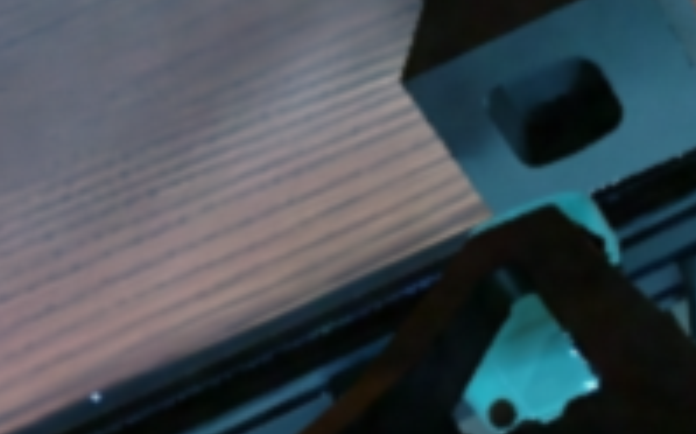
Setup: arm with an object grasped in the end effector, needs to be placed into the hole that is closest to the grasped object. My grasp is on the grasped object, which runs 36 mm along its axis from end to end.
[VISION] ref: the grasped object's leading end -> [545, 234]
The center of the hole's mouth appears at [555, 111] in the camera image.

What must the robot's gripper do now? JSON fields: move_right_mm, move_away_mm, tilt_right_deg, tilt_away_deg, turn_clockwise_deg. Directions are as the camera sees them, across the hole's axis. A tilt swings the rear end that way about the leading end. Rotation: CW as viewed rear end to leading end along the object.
{"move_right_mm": 0.2, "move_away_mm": -4.7, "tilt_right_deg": -1, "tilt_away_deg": 0, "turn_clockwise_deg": 0}
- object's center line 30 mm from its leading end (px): [537, 360]
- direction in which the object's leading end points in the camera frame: [0.00, -0.52, 0.86]
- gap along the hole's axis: 31.8 mm
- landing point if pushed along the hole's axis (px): [553, 132]
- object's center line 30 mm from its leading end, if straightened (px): [535, 361]
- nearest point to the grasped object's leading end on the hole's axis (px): [548, 211]
